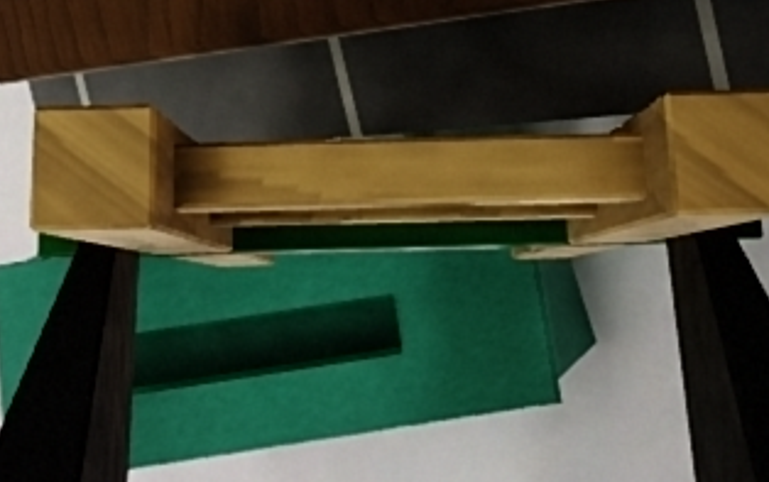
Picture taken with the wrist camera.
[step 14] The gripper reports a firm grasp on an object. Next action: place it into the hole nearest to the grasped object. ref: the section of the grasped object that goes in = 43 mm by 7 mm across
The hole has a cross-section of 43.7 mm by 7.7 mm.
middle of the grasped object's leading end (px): (392, 232)
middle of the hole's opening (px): (232, 348)
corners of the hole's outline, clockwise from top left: (62, 344), (394, 293), (403, 353), (68, 405)
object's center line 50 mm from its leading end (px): (399, 205)
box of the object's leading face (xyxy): [217, 199, 568, 266]
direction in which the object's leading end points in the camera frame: [0.01, 0.25, 0.97]
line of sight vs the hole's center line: 8.0°
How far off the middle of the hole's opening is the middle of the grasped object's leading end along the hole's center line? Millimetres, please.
Unclear from nearly end-on: roughly 0 to 17 mm. A side view would settle it.
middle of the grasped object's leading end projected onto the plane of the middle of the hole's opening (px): (391, 232)
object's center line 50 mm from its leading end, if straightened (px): (396, 233)
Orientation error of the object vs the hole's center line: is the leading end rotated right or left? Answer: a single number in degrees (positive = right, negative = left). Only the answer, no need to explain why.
-0.3
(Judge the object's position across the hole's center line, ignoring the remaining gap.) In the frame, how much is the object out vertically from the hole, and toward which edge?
15 mm, toward the top edge
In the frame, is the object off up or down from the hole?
up
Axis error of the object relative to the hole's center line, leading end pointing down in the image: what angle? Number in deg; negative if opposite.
2.7
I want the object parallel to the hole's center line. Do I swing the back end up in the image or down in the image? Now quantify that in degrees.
down, 2.7°
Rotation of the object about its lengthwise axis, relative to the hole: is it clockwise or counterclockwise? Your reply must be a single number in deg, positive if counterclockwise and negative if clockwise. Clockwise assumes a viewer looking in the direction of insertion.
-7.1
